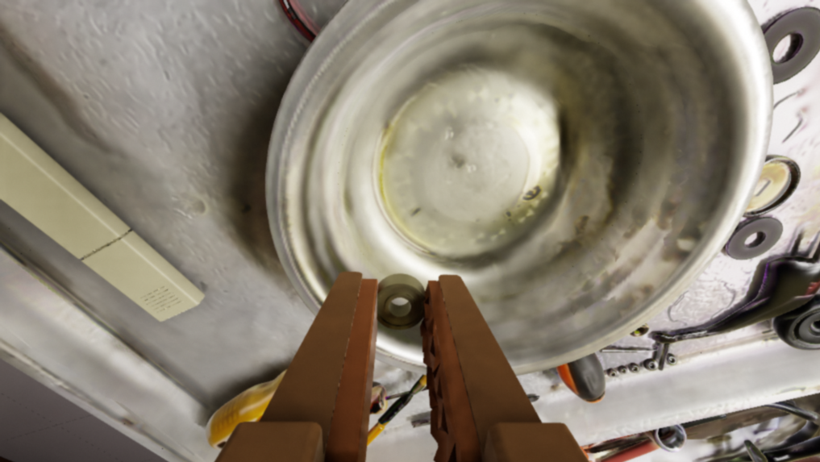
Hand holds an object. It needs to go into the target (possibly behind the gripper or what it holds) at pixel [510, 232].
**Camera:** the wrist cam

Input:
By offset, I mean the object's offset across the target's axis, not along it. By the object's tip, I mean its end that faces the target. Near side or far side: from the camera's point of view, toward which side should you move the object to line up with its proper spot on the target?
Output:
Far side
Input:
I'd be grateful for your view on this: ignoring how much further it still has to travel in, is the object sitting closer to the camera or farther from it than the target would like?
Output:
closer
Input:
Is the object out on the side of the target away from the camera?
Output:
No
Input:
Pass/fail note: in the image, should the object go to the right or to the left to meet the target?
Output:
To the right
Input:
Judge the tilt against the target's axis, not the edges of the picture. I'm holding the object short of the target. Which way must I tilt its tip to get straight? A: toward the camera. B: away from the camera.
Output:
A
